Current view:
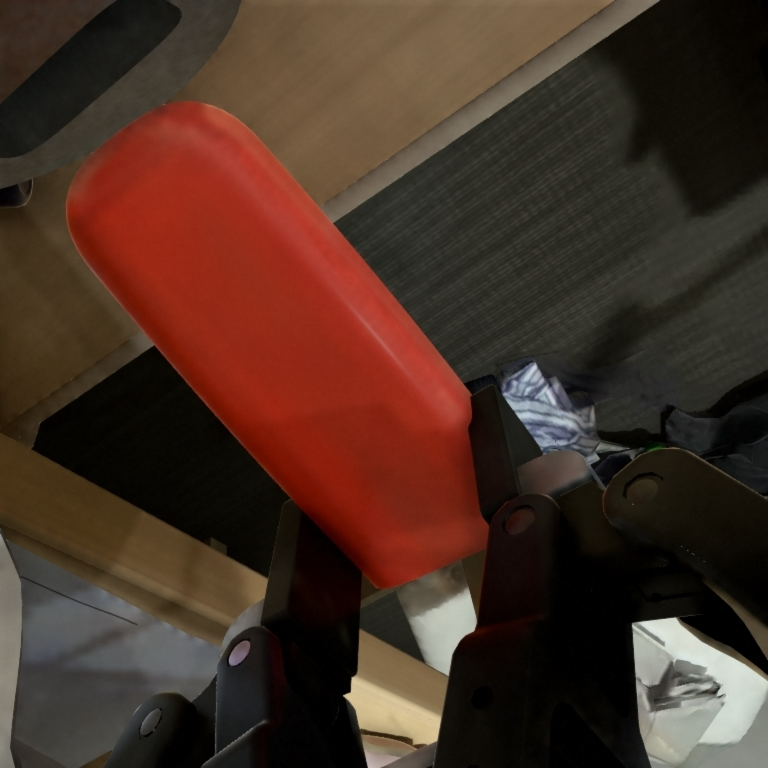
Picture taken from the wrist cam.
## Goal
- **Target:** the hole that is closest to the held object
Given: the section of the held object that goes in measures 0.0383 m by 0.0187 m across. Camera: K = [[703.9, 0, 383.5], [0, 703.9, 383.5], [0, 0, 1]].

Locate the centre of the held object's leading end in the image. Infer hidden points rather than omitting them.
(114, 135)

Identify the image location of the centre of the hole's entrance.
(72, 83)

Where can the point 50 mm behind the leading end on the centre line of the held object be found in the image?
(302, 354)

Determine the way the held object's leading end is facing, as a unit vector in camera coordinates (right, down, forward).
[-0.57, -0.70, -0.43]

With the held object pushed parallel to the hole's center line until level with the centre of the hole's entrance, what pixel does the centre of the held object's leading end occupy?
(86, 93)

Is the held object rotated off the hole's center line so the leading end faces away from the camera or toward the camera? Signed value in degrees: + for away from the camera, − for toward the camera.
-16

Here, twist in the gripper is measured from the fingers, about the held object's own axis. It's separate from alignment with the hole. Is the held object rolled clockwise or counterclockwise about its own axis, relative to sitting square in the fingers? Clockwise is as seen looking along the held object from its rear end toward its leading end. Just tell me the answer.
counterclockwise

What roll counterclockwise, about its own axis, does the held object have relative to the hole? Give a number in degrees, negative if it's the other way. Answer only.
2

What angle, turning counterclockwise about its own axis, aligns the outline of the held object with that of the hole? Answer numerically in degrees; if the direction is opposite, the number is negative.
-2

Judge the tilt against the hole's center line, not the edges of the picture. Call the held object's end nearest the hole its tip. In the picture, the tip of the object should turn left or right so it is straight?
right

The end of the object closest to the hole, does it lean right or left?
It leans left.

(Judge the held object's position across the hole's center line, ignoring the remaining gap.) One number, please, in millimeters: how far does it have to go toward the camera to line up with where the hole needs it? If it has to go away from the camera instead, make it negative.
+6 mm

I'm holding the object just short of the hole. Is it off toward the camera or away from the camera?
It's off away from the camera.

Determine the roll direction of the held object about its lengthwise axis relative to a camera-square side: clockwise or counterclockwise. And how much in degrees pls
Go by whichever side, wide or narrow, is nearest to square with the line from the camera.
counterclockwise, 25°

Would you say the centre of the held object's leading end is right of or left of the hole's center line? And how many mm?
right, 1 mm

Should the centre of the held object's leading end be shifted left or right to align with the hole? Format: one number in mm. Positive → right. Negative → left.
-1
